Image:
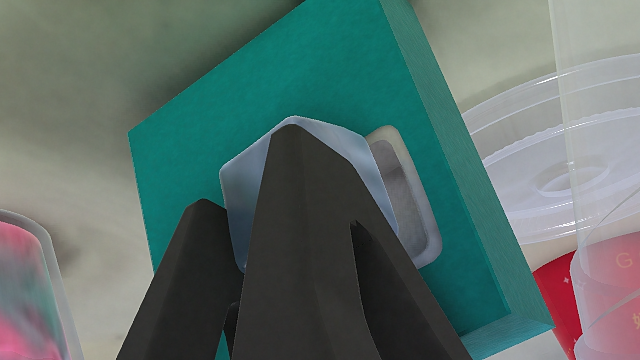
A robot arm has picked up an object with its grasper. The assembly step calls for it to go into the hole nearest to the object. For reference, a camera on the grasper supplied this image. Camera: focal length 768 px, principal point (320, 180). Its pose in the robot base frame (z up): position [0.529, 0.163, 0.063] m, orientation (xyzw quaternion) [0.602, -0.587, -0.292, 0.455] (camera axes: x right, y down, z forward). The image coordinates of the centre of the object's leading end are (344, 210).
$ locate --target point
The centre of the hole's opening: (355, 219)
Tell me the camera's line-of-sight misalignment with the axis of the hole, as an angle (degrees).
34
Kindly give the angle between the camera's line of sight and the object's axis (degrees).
40
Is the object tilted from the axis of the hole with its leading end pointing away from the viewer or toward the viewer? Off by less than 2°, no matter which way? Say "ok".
Toward
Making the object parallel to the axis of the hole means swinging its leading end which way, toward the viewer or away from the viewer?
Away
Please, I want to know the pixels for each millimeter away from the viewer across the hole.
5.2
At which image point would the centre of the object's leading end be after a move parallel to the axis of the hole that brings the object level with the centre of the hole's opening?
(356, 215)
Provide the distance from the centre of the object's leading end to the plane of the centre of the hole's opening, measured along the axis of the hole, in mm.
3.5
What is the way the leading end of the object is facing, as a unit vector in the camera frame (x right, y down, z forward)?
[0.65, 0.17, 0.74]
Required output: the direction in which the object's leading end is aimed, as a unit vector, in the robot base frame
[-0.64, -0.77, -0.04]
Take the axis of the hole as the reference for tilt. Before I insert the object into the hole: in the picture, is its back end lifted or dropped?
Dropped
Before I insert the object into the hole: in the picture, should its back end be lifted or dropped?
Lifted
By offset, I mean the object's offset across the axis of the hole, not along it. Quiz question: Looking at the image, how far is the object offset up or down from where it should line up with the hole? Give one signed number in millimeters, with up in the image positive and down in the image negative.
+0.6 mm
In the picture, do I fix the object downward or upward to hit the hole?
Fix it downward in the picture.
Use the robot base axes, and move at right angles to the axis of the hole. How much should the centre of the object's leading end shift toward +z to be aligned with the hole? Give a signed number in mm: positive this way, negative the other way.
0.5
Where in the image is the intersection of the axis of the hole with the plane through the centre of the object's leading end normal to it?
(343, 214)
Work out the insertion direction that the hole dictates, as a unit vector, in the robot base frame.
[-0.73, -0.68, 0.00]
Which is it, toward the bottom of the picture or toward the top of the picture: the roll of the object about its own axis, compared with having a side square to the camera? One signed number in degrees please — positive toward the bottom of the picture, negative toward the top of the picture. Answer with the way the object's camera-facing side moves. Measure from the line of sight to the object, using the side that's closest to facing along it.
-36
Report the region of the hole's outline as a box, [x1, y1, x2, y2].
[288, 133, 433, 306]
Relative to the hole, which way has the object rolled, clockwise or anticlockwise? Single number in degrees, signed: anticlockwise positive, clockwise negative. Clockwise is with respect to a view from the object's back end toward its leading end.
-3
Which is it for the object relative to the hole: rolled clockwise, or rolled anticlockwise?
Clockwise
